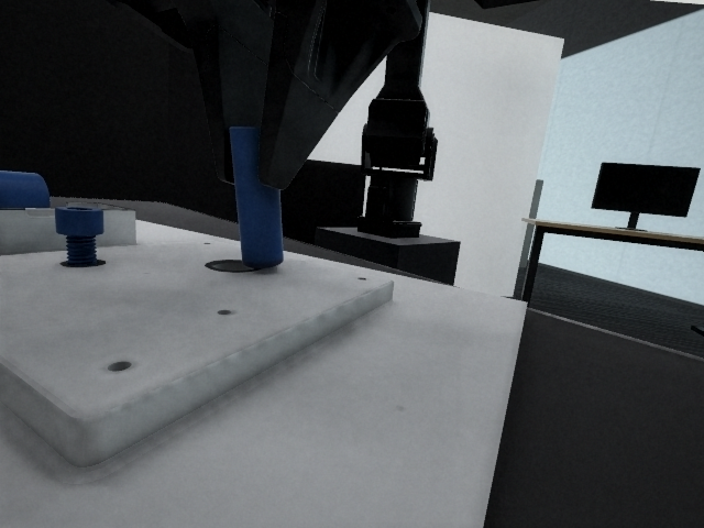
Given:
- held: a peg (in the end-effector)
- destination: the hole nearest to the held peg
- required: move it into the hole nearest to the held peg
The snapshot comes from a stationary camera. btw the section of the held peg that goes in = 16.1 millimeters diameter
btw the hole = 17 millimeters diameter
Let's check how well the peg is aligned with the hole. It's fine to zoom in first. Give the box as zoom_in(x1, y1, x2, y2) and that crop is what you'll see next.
zoom_in(140, 120, 340, 320)
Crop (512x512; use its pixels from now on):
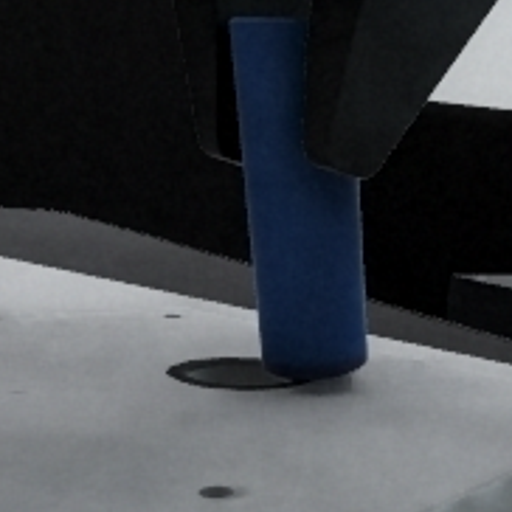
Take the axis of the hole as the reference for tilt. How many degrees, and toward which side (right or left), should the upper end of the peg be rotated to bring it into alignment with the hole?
7° to the right
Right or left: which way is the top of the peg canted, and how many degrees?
Left, 7 degrees
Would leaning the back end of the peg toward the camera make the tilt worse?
Yes
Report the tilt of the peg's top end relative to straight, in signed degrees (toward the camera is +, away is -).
+7°
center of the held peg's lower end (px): (316, 363)
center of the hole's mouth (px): (243, 372)
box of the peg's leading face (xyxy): [262, 346, 368, 381]
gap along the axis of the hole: 2.2 mm
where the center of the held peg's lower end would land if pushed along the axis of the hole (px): (315, 376)
